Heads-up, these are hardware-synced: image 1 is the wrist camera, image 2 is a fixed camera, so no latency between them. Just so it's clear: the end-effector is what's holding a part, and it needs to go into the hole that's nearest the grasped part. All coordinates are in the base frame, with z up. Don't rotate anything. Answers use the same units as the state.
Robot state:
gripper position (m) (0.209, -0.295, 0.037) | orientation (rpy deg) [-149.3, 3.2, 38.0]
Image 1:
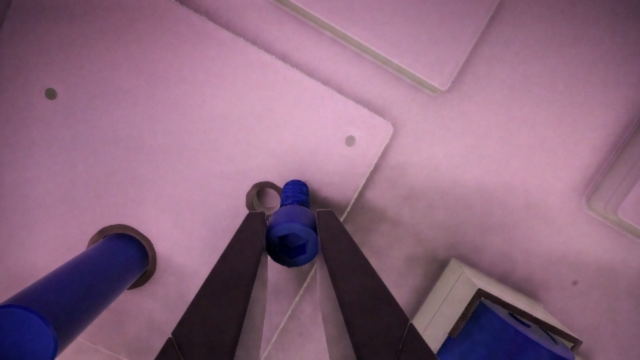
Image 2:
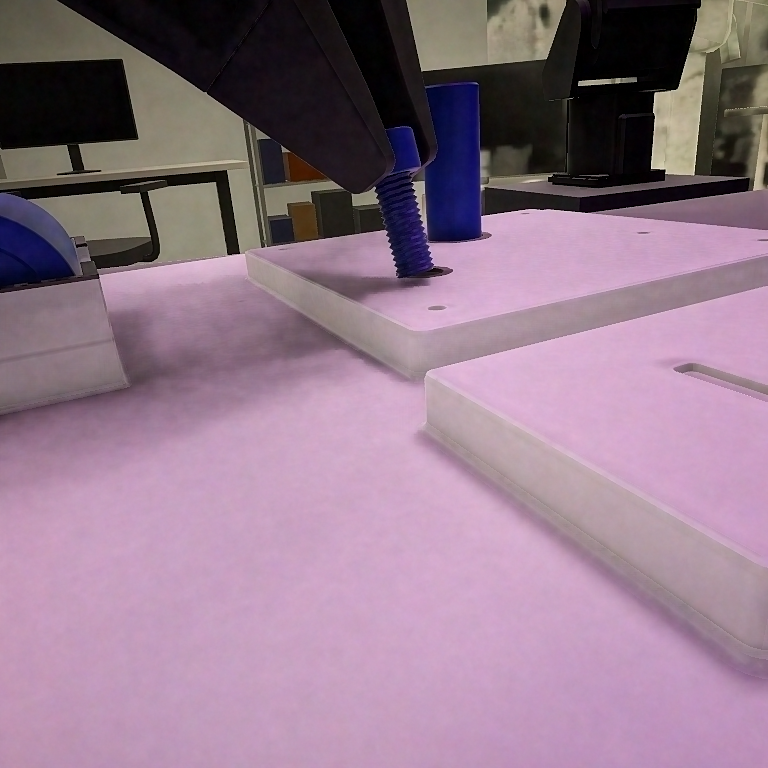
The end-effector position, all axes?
(0.209, -0.295, 0.037)
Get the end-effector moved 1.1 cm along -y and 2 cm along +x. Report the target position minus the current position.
(0.020, -0.011, 0.000)
